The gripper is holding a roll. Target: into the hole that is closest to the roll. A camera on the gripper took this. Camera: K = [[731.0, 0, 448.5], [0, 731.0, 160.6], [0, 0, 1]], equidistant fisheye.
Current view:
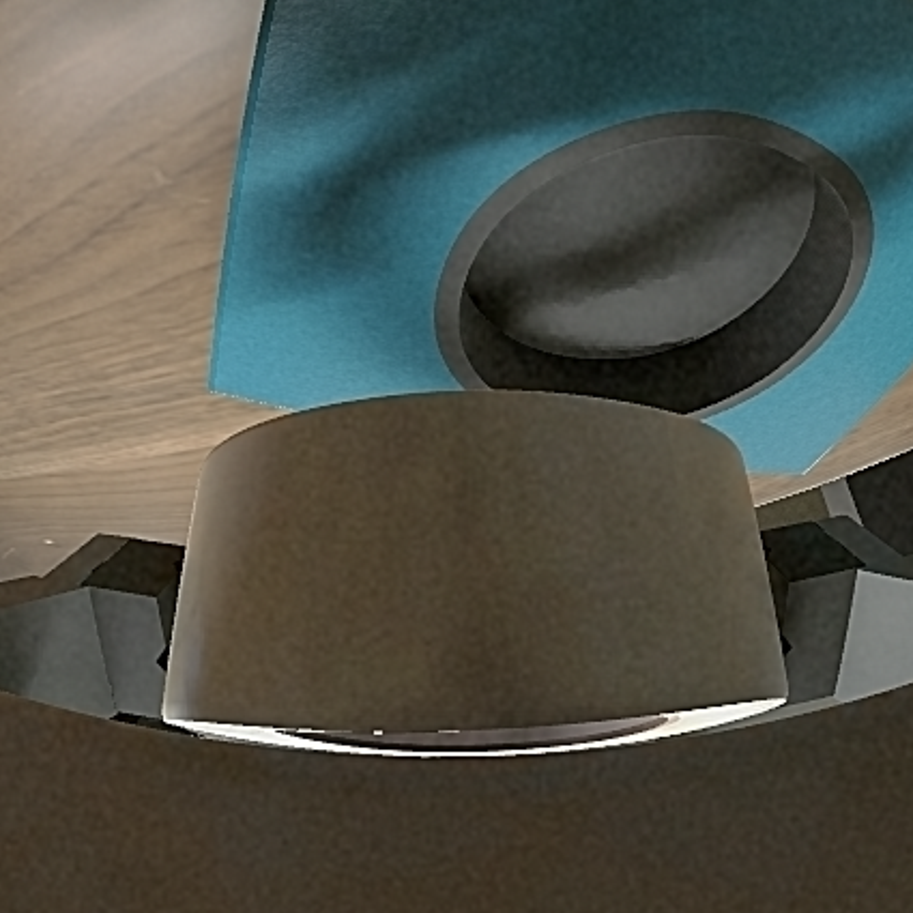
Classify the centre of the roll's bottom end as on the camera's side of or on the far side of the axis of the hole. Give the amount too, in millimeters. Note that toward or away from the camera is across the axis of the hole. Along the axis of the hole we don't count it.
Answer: camera's side, 10.5 mm

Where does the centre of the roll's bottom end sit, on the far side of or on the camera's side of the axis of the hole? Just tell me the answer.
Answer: camera's side

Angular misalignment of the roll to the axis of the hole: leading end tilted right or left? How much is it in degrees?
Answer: right, 1.4 degrees

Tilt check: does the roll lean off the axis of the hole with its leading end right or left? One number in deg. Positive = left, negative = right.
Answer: -1.4
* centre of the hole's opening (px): (664, 308)
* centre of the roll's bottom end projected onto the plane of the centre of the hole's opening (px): (464, 301)

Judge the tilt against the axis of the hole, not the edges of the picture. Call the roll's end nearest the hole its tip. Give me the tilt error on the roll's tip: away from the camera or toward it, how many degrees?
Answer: Toward the camera, 7.1°
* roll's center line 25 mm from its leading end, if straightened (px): (476, 710)
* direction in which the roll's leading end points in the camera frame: [-0.01, -0.67, 0.75]
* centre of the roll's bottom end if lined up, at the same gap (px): (720, 512)
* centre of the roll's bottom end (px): (471, 519)
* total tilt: 7.2 degrees
